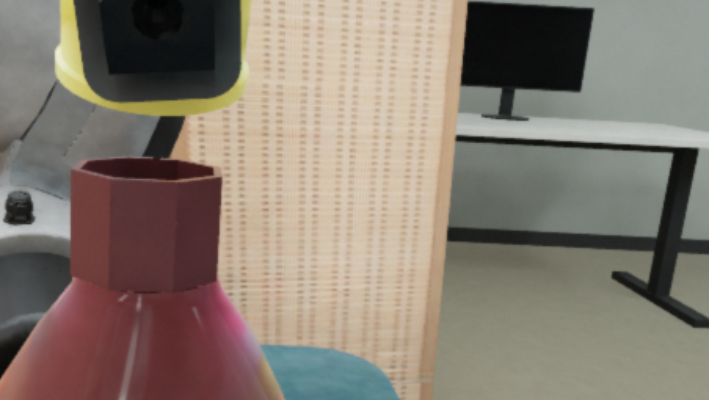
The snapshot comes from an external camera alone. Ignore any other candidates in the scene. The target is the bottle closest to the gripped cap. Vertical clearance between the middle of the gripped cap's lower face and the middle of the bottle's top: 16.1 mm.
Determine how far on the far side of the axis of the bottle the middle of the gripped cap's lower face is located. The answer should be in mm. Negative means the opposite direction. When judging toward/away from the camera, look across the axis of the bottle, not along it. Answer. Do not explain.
-1
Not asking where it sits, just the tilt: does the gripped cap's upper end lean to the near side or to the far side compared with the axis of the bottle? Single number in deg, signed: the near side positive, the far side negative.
20.8
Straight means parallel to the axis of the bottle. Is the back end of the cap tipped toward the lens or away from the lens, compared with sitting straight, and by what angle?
Toward the lens, 20.8°
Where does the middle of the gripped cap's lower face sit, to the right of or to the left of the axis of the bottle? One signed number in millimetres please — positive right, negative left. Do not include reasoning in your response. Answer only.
0
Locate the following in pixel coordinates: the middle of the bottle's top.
(149, 167)
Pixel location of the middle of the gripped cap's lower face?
(152, 76)
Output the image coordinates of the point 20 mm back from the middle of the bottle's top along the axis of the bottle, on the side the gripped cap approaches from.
(152, 52)
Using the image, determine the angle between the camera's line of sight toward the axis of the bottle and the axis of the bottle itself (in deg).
80.6
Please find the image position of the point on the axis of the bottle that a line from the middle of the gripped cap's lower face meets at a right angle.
(152, 75)
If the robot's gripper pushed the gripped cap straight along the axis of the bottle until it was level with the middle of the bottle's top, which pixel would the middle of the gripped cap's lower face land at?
(149, 168)
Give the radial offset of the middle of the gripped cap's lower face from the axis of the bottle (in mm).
1
